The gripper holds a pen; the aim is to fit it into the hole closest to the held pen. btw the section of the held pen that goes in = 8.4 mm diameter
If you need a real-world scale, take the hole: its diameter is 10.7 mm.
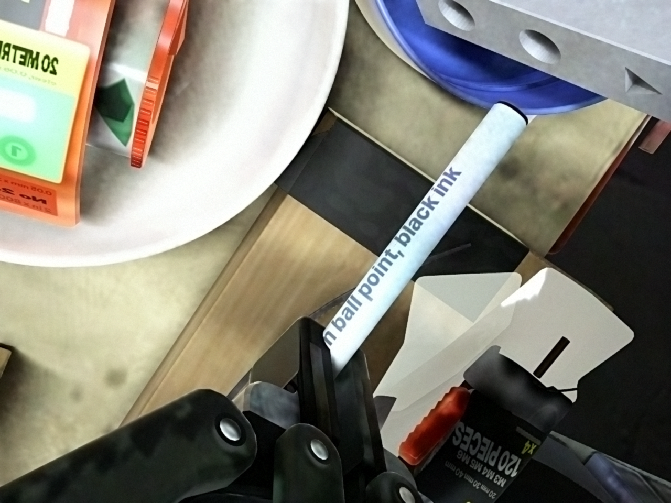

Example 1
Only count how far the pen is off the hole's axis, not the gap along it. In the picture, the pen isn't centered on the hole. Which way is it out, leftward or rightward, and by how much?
Rightward, 4 mm
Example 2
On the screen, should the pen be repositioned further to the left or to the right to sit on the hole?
It should be repositioned further to the left.
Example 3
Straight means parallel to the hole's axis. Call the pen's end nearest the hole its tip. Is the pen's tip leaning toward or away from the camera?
It's leaning toward the camera.
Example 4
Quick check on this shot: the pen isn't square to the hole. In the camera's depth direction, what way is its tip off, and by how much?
Toward the camera, 7°
